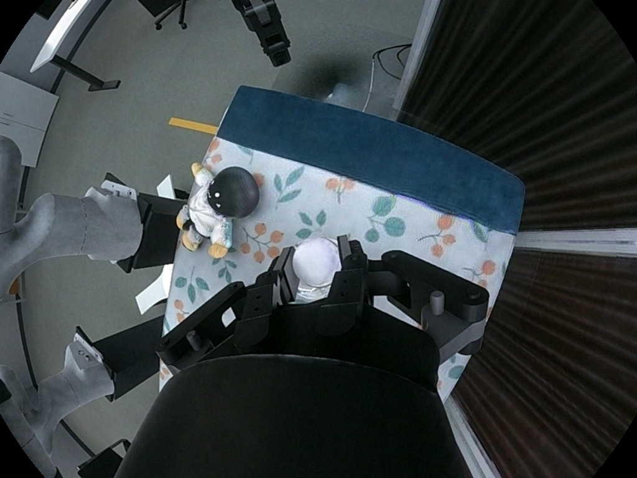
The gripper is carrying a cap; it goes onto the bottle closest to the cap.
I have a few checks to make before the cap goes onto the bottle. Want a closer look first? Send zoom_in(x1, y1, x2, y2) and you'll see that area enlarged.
zoom_in(260, 180, 390, 310)
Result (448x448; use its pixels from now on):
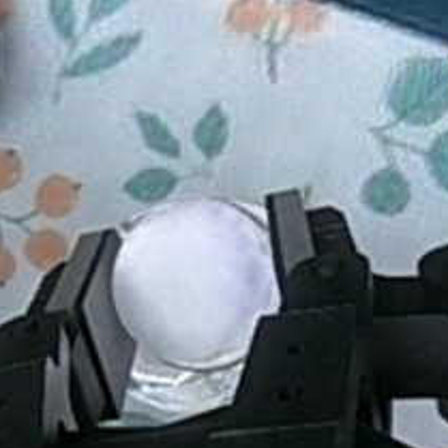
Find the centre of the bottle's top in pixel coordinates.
(162, 330)
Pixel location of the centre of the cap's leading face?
(205, 291)
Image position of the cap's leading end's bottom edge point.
(201, 373)
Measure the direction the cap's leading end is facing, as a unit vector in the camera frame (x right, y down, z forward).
[0.17, 0.26, 0.95]
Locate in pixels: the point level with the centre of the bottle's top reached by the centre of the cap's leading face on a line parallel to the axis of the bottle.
(217, 280)
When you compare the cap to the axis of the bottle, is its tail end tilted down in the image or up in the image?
Up
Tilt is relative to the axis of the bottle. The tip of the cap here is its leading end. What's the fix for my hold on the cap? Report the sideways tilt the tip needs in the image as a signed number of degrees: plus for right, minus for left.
-3°
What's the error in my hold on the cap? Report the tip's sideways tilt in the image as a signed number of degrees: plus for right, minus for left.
3°
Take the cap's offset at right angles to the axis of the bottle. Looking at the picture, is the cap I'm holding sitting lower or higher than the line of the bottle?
higher
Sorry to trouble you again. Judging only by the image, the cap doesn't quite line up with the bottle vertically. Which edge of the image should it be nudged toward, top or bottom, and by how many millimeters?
Bottom, 11.3 mm
